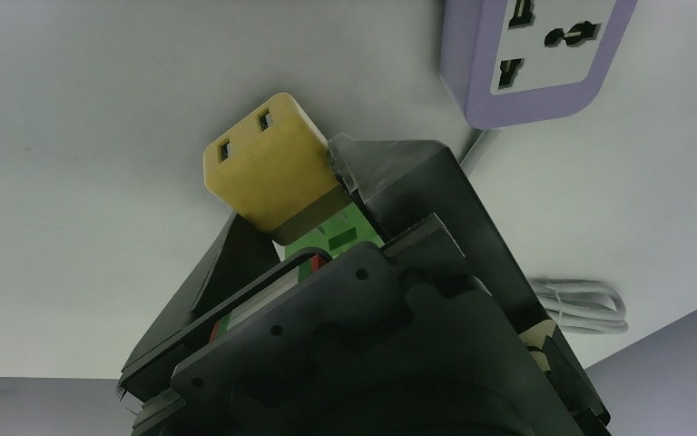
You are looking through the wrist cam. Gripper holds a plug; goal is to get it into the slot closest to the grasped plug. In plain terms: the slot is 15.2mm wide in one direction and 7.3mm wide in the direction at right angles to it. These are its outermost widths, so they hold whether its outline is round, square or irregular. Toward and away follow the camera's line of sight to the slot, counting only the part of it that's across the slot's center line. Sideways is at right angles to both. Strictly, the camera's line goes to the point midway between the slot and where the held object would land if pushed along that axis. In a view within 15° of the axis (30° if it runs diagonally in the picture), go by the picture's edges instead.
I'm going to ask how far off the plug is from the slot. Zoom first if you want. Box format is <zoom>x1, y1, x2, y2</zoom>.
<zoom>230, 150, 380, 300</zoom>
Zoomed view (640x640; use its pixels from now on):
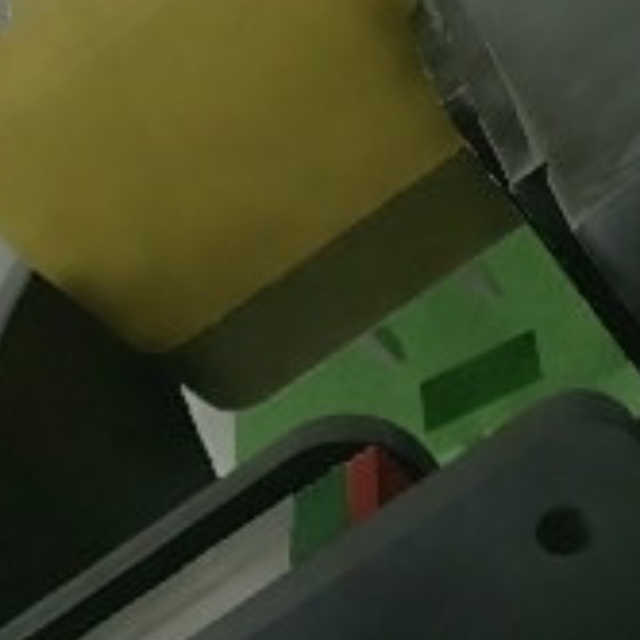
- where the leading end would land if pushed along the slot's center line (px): [488, 366]
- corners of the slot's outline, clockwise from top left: [419, 383], [533, 327], [543, 378], [425, 434]
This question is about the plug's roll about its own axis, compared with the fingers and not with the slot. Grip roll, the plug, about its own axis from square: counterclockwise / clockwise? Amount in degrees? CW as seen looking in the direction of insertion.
clockwise, 1 deg
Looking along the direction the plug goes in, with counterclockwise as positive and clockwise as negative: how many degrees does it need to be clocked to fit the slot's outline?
-11°
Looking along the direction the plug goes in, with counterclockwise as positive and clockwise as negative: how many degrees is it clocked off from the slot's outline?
11°
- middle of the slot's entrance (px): [479, 381]
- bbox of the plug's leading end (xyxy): [388, 273, 508, 377]
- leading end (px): [447, 325]
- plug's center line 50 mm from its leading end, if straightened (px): [147, 24]
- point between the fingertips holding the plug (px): [335, 199]
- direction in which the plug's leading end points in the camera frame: [0.49, 0.53, 0.69]
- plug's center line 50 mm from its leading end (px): [151, 26]
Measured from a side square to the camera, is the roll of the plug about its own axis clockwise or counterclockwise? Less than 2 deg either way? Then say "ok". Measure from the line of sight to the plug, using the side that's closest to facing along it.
clockwise
